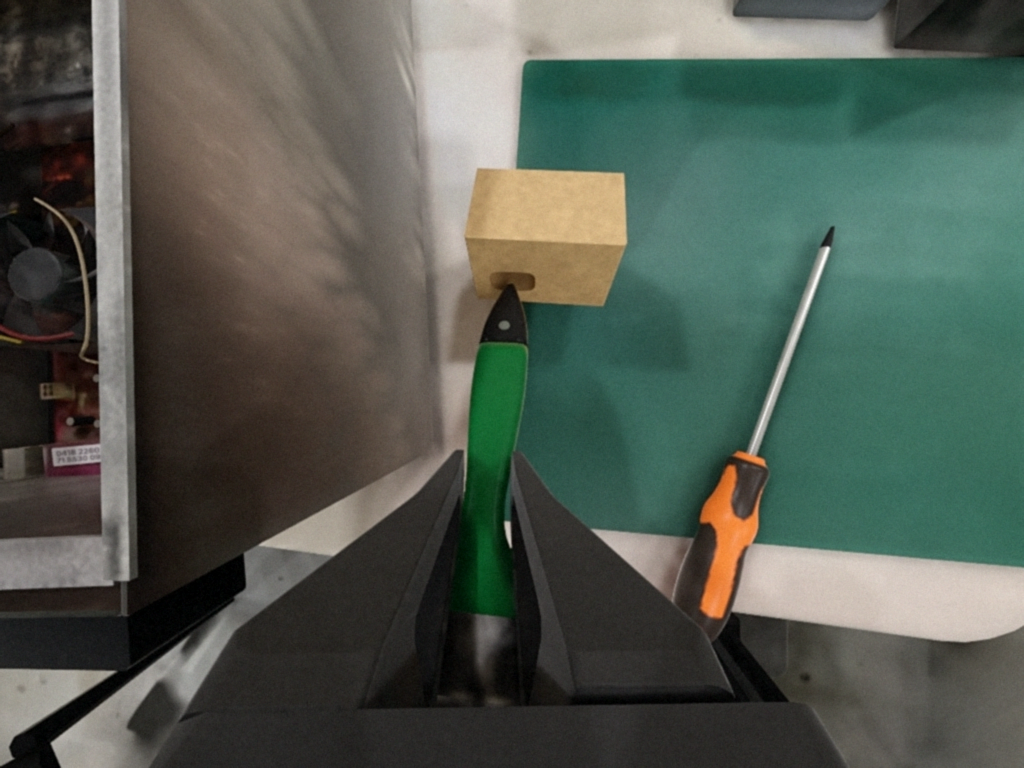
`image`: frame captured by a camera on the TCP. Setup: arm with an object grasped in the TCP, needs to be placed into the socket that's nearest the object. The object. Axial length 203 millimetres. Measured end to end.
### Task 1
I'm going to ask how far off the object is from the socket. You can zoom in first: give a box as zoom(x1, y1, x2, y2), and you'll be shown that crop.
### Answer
zoom(450, 240, 630, 420)
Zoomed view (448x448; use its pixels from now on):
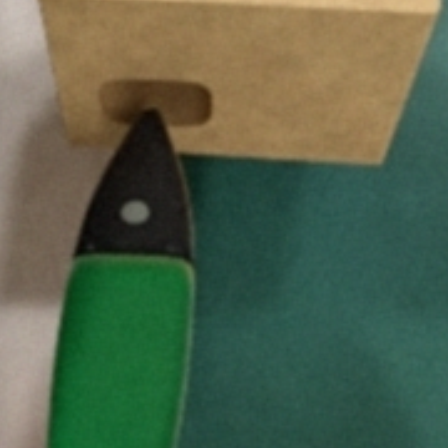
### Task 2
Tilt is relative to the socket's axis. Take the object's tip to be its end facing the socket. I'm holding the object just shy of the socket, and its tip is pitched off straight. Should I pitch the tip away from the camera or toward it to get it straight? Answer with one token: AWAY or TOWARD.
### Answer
TOWARD
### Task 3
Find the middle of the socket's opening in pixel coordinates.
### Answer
(155, 103)
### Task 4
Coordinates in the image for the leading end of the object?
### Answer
(152, 110)
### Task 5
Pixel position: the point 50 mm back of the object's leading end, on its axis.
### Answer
(125, 334)
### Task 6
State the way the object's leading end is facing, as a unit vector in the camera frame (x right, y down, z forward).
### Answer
[0.09, -0.88, 0.48]
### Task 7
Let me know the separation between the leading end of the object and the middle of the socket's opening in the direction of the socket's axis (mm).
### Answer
1.4 mm
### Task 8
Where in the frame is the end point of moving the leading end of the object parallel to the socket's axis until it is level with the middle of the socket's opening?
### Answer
(153, 104)
